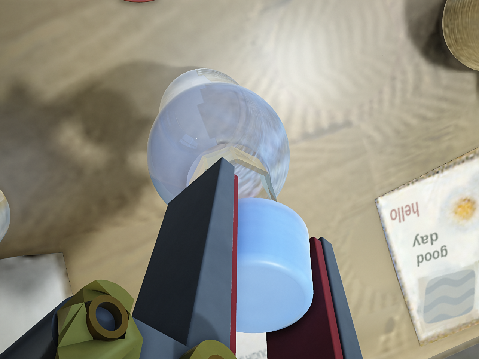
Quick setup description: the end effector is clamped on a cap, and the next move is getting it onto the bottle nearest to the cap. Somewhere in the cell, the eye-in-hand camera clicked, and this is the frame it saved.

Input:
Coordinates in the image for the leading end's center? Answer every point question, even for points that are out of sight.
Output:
[252, 237]
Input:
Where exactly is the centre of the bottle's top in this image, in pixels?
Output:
[234, 201]
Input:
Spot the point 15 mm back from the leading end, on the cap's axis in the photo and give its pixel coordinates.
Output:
[252, 278]
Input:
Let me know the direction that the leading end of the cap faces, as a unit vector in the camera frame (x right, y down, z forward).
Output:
[0.04, -0.62, 0.78]
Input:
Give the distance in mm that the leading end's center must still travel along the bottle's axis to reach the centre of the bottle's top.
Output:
9.3 mm
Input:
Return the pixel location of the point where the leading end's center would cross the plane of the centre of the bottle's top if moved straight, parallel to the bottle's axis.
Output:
[248, 225]
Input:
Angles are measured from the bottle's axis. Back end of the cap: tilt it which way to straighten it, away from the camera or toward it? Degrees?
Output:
Toward the camera, 19°
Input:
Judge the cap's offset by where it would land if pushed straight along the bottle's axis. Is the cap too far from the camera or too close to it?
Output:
Too far from the camera, by 9.0 mm.
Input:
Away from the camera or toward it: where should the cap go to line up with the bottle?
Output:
Toward it
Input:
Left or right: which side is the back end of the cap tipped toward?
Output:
Left
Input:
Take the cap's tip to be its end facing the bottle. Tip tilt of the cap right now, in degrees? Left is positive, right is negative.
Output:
-15°
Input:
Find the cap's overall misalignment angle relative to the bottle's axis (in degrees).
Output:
24
